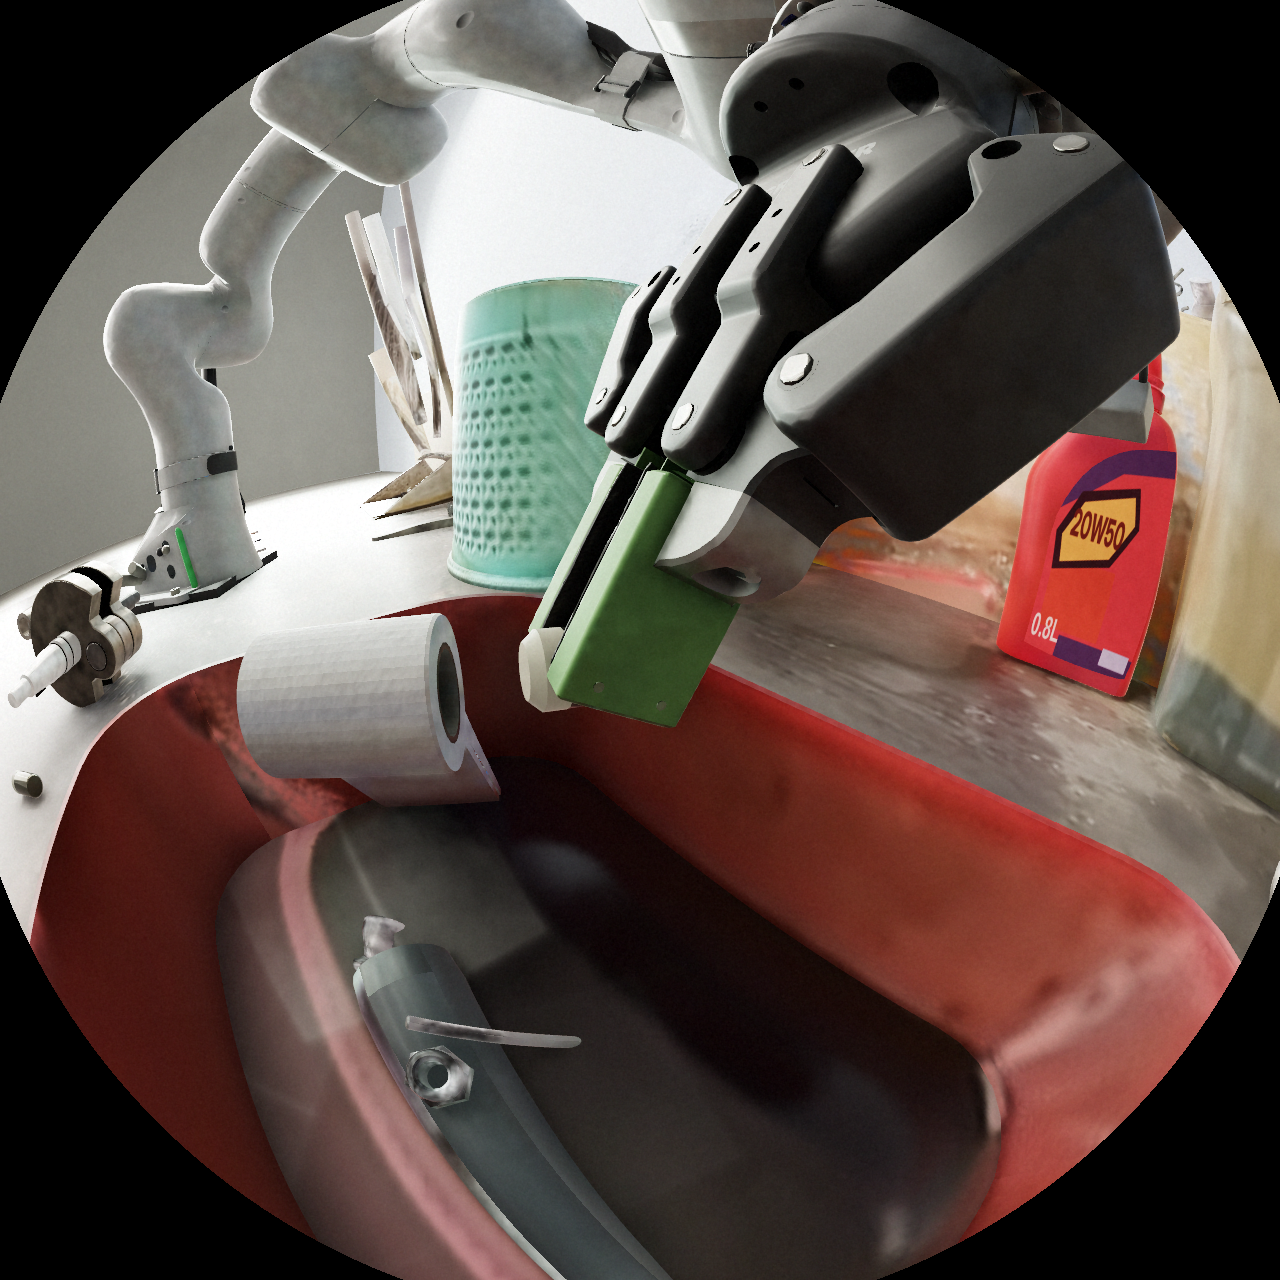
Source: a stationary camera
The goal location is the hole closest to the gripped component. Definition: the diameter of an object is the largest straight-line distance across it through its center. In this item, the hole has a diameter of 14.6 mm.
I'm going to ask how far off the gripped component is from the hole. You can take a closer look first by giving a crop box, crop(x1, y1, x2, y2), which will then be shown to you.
crop(370, 580, 600, 810)
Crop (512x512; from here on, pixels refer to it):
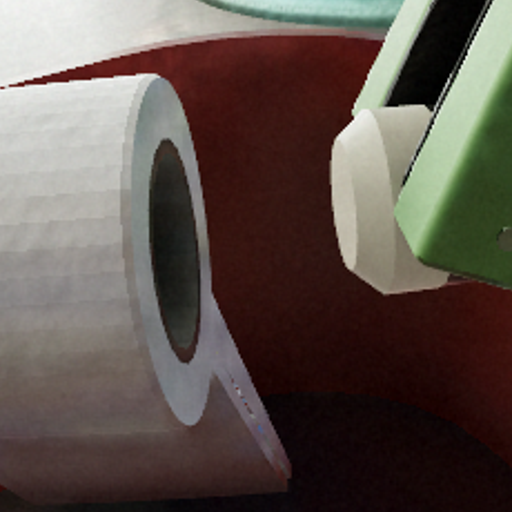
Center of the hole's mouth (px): (176, 251)
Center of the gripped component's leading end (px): (343, 204)
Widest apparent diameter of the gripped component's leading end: 167 px
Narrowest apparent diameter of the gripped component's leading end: 28 px
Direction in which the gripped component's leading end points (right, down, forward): [-0.91, 0.08, -0.41]
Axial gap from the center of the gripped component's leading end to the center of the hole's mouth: 13 mm
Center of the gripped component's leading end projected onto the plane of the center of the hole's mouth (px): (175, 219)
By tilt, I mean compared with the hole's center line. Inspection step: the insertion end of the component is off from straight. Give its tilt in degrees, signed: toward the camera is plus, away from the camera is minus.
13°
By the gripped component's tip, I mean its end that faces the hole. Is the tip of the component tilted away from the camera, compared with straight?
No
